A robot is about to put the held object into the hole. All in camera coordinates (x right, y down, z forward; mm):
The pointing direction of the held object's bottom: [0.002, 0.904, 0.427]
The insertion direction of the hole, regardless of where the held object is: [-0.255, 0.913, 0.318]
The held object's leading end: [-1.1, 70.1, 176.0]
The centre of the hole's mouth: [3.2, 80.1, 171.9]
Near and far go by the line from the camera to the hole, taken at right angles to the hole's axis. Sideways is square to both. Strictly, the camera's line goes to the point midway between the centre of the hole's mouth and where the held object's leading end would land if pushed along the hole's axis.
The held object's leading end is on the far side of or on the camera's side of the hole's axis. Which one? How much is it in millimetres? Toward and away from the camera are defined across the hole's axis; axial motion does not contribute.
far side, 5.4 mm

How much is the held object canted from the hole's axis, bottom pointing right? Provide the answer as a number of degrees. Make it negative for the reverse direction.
12.9

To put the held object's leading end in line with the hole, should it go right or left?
right

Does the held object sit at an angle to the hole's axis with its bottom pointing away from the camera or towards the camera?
away
